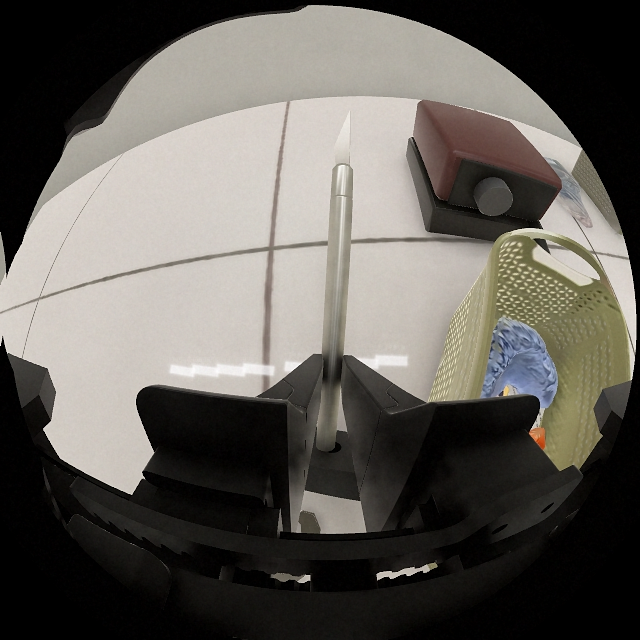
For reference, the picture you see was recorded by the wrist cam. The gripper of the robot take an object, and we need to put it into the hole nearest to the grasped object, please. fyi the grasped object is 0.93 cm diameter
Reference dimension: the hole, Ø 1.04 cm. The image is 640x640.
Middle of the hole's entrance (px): x=331, y=446
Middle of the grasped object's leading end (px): x=325, y=447
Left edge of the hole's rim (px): x=320, y=445
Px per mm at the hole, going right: 2.0
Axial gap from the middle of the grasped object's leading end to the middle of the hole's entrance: 1.4 mm
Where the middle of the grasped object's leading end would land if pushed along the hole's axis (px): x=325, y=449
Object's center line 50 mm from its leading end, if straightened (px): x=333, y=351

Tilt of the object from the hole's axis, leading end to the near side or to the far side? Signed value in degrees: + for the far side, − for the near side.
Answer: 1

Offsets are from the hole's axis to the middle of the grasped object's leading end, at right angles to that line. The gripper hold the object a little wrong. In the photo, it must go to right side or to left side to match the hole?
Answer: Right side

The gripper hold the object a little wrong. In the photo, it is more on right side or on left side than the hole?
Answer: Left side

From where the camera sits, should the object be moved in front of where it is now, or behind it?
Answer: behind

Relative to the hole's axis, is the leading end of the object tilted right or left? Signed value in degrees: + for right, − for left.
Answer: 0

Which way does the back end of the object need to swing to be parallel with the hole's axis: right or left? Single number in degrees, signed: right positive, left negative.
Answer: 0
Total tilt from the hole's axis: 1°
